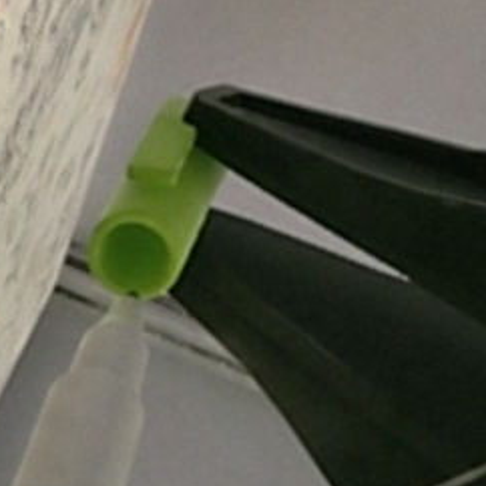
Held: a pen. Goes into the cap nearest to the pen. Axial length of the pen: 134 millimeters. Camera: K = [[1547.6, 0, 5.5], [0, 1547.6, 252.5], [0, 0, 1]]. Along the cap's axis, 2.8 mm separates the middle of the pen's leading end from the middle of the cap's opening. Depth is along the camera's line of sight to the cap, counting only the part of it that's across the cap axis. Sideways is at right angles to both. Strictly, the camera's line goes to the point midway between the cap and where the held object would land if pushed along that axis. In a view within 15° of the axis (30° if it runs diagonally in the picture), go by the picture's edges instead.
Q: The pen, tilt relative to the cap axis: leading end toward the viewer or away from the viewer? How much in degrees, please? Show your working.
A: If it were straight, the pen would be seen about 25° from end-on
It's seen about 32° from end-on
Its rear end leans 32 - 25 = 7° away from the viewer, so its leading end points toward the viewer
=> 7° toward
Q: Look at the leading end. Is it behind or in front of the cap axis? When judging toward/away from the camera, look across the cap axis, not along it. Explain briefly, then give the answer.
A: Leading end at (133, 293), cap at (133, 256)
Gap along the axis ≈ 2.8 mm
Pushed straight in, it lands at (138, 283)
Its miss has a component of 22.6 px away from the viewer
Scale that way ≈ 7.83 px/mm
Offset = 22.6 / 7.83 = 2.9 mm
=> behind
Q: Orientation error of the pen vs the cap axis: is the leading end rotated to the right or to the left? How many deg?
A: 4° left
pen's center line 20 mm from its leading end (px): (101, 390)
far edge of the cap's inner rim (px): (118, 285)
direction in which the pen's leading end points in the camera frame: [0.24, -0.48, 0.84]
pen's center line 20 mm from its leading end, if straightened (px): (97, 366)
